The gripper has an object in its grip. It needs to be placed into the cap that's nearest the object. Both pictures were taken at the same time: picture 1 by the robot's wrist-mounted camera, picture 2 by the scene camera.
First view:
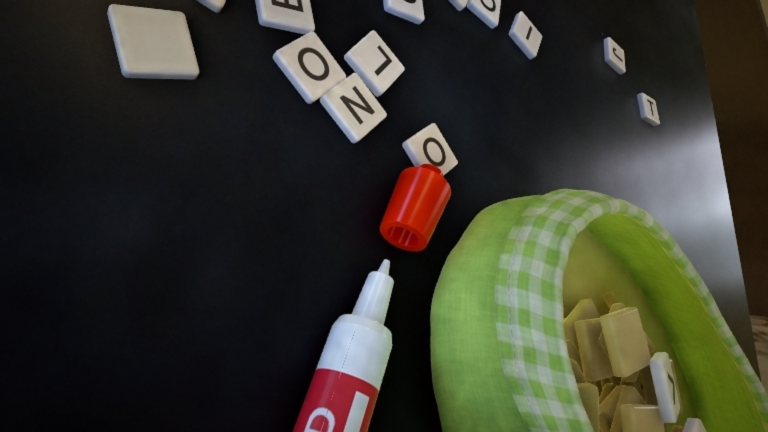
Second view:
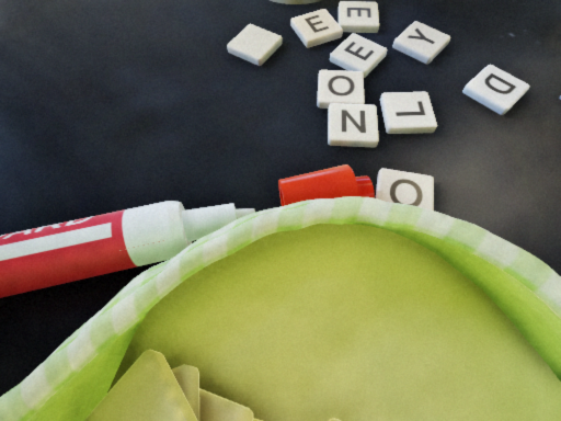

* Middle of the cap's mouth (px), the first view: [402, 236]
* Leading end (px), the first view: [387, 260]
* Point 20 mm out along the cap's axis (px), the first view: [379, 290]
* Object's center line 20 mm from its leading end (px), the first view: [367, 319]
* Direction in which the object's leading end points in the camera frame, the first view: [0.29, -0.80, 0.52]
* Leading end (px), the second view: [255, 211]
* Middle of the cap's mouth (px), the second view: [283, 204]
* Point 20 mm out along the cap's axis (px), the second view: [220, 215]
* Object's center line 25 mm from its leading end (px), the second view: [176, 228]
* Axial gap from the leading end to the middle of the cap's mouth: 9.0 mm
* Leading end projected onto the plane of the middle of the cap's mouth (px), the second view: [282, 206]
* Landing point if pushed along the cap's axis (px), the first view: [397, 237]
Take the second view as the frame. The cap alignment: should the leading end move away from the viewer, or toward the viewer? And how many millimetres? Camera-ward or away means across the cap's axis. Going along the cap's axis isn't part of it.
2.3 mm toward
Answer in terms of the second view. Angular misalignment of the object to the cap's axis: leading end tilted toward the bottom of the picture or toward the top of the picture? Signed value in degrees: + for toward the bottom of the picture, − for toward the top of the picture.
-2
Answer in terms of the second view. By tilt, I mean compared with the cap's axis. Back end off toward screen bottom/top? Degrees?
Toward screen bottom, 2°
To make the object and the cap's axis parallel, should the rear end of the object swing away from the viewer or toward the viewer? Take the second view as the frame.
Away
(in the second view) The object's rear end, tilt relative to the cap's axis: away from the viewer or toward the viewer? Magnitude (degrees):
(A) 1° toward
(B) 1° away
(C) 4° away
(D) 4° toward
D
